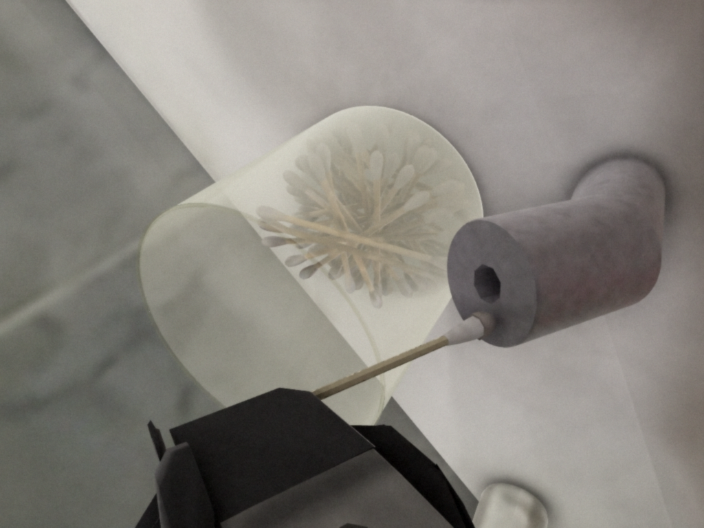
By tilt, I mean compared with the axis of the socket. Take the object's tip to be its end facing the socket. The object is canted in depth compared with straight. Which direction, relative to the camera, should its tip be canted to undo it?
Toward the camera

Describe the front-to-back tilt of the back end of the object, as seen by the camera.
Leaning toward the camera

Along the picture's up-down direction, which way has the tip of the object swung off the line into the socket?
Upward

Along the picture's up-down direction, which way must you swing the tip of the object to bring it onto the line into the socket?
Downward

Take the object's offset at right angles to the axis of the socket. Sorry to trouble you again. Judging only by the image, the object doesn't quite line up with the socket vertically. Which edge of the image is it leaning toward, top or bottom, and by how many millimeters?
Bottom, 8 mm
